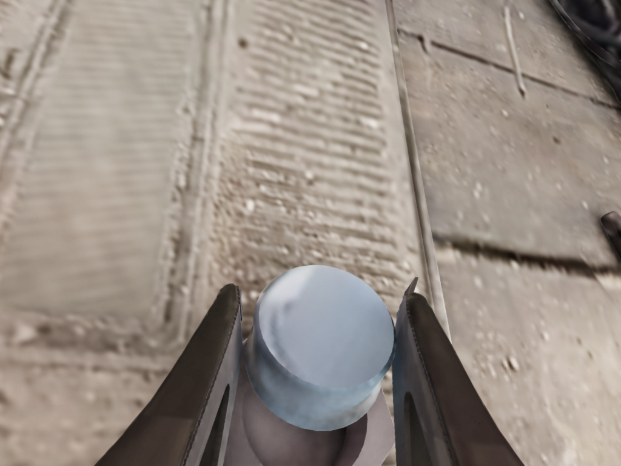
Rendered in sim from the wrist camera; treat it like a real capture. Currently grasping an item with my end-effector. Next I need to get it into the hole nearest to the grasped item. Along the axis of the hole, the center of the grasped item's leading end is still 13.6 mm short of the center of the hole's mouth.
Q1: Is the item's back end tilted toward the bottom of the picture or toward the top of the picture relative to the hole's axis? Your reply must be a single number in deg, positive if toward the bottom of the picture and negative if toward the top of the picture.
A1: -15
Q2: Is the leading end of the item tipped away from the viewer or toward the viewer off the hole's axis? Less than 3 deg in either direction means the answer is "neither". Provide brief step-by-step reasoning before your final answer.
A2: Leading end at x=314, y=359
20 mm back along its center line: x=332, y=321
If it were straight, that would be at x=351, y=341
The difference has a component of 8.4 px toward the viewer
At about 4.15 px/mm, that's 8.4 / 4.15 = 2.0 mm
Its back end leans asin(2.0 / 20) = 6° that way, so its leading end points away from the viewer
Final answer: Away
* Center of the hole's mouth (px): x=307, y=410
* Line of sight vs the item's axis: 26 deg
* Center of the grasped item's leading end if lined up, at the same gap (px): x=328, y=405
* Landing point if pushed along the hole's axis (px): x=294, y=369
